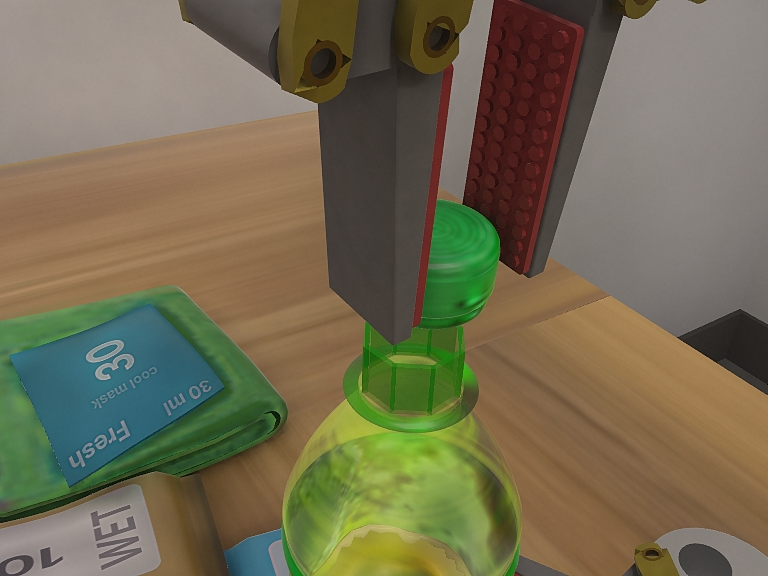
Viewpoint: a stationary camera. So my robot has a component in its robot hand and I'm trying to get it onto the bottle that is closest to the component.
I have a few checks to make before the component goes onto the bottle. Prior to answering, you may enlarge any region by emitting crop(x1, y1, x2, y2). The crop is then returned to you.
crop(290, 150, 510, 370)
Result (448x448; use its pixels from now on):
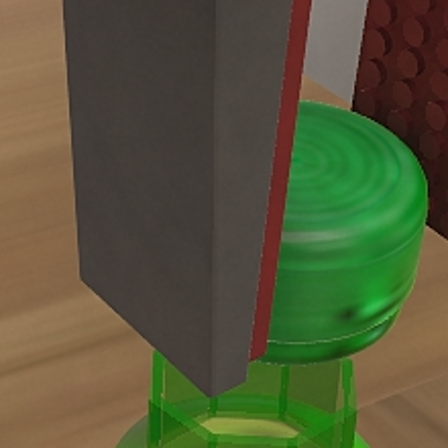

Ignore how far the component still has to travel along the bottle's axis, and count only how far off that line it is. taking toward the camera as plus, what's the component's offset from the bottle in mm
-8.5 mm

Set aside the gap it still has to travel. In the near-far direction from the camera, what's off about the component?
It's too far from the camera.

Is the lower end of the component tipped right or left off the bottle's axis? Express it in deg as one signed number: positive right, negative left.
-1

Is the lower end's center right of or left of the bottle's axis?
Right

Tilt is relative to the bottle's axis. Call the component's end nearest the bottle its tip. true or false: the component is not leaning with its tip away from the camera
false
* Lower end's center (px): (279, 285)
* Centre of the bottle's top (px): (253, 379)
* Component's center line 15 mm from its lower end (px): (291, 176)
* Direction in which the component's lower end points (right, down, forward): [-0.05, 0.78, 0.62]
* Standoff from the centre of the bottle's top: 7.3 mm
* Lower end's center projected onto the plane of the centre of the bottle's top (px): (275, 338)
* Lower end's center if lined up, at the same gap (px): (256, 326)
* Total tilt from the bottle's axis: 6°
